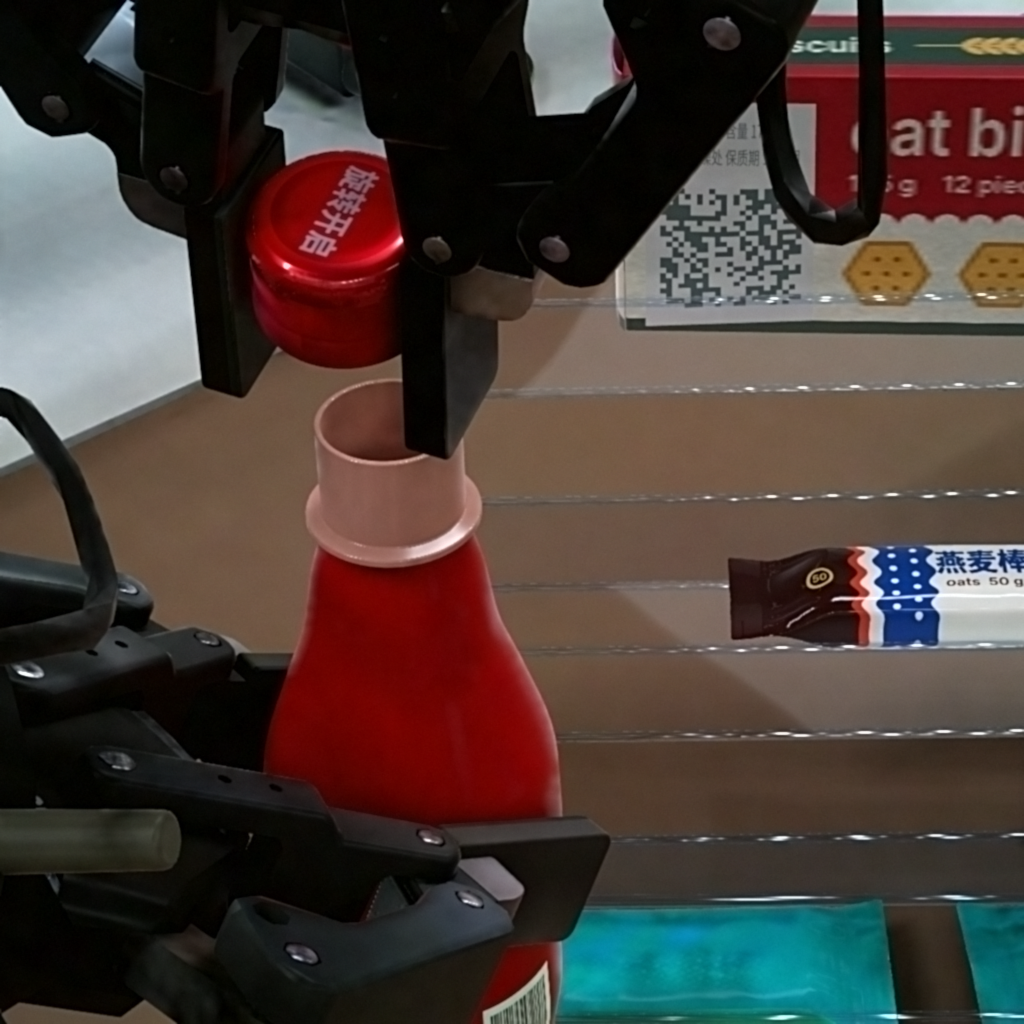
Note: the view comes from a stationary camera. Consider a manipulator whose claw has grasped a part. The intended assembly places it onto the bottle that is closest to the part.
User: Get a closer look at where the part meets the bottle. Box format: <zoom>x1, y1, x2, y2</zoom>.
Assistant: <zoom>0, 60, 610, 670</zoom>
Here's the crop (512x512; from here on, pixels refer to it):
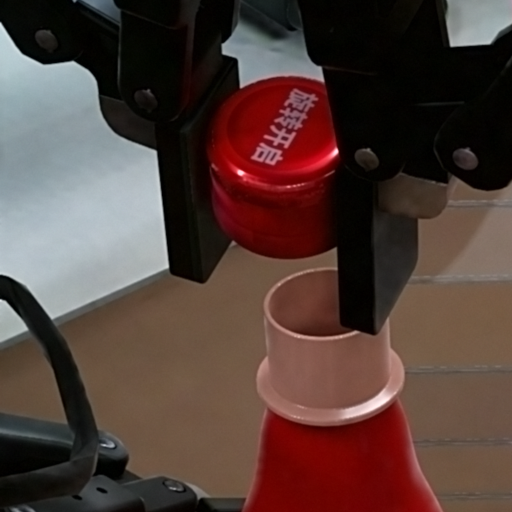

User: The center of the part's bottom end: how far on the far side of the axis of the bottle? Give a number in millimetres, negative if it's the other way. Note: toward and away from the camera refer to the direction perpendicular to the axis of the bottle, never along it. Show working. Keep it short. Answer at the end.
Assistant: Bottom at (291, 200), bottle at (325, 301)
Gap along the axis ≈ 29.7 mm
Pushed straight on, it lands at (303, 334)
Its miss has a component of 31.0 px to the near side
Scale that way ≈ 3.1 px/mm
Offset = 31.0 / 3.1 = 10.0 mm
=> -10.0

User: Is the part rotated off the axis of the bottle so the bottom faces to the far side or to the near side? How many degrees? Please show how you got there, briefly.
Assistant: If it were straight, the part would be seen about 57° from end-on
It's seen about 41° from end-on
Its top leans 57 - 41 = 16° to the near side, so its bottom points to the far side
=> far side, 16°

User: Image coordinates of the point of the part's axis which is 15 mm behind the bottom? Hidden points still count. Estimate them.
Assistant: (286, 143)

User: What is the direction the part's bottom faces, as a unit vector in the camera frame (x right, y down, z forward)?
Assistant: [0.02, 0.60, 0.80]

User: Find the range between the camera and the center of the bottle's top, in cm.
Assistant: 45.8 cm

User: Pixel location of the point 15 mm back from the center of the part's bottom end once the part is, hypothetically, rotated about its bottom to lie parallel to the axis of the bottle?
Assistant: (285, 128)
